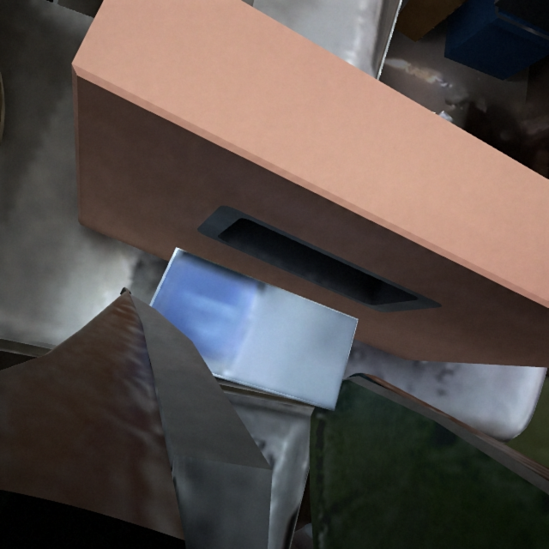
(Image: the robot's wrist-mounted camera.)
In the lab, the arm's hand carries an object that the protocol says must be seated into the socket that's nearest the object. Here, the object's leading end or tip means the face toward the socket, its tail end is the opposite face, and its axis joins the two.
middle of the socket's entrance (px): (315, 267)
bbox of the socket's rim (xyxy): [215, 216, 422, 305]
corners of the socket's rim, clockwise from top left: (215, 237), (242, 216), (422, 299), (371, 305)
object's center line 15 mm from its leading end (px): (227, 382)
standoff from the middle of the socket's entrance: 6.6 mm
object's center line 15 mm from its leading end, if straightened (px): (227, 382)
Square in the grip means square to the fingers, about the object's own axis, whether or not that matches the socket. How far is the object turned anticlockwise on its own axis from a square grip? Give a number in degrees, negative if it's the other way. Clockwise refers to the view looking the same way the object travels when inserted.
7.4
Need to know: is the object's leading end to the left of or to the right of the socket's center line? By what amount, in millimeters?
left, 6.9 mm
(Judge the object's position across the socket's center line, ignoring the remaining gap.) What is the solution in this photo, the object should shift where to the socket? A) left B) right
B
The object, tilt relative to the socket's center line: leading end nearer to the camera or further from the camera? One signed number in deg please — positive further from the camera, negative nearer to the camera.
-1.1
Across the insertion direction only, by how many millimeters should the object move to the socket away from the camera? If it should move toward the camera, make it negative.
+1.9 mm
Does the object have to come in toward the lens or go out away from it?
out
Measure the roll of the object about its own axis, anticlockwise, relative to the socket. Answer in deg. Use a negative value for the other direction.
5.4
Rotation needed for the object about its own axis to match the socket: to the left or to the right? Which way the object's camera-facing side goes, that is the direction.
right
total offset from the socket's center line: 7.2 mm
